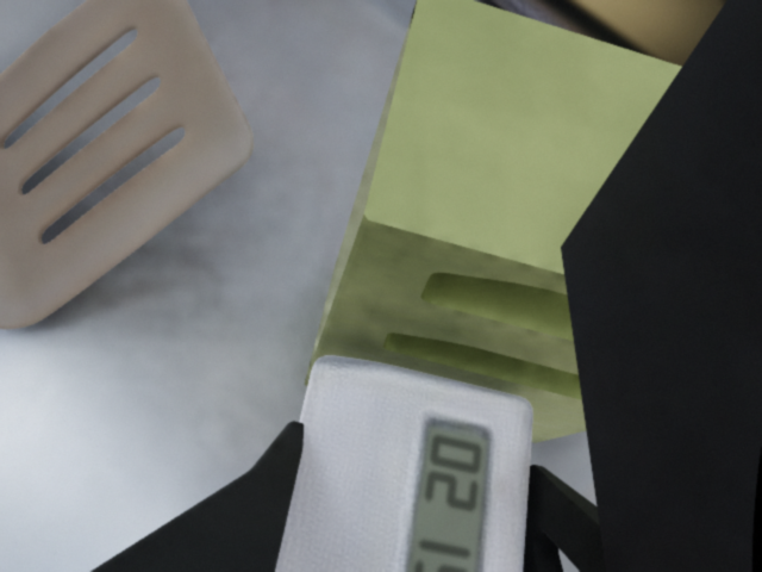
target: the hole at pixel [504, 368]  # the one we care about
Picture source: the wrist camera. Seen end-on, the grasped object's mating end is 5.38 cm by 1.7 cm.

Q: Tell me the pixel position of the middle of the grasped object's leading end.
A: [423, 381]
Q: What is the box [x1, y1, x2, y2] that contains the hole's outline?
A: [383, 332, 625, 403]
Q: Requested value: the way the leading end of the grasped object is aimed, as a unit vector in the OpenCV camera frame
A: [0.17, -0.88, 0.43]
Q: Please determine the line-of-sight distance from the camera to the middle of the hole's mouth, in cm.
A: 14.1 cm
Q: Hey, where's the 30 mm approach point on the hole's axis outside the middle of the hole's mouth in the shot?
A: [485, 509]
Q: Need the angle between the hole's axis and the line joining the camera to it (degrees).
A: 74 degrees
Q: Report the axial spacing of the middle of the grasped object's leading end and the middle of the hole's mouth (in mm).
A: 3.5 mm
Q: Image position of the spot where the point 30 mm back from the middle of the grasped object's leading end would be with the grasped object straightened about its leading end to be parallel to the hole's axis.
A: [399, 511]
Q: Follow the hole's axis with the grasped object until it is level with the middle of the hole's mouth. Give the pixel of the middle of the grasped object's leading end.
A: [426, 367]
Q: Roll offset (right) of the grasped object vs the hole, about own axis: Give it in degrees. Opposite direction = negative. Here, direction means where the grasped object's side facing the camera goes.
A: 0
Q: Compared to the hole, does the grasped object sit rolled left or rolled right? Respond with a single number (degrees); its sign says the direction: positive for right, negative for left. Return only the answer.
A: 0
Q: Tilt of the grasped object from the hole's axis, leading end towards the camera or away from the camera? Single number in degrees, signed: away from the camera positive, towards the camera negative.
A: +4
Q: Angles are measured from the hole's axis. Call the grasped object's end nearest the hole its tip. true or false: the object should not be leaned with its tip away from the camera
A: true
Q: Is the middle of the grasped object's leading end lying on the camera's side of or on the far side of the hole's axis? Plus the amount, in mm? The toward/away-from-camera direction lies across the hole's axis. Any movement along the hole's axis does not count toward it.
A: far side, 11.1 mm
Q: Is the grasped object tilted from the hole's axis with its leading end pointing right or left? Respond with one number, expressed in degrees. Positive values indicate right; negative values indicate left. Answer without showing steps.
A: -2
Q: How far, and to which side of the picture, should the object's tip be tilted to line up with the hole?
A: 2° to the right
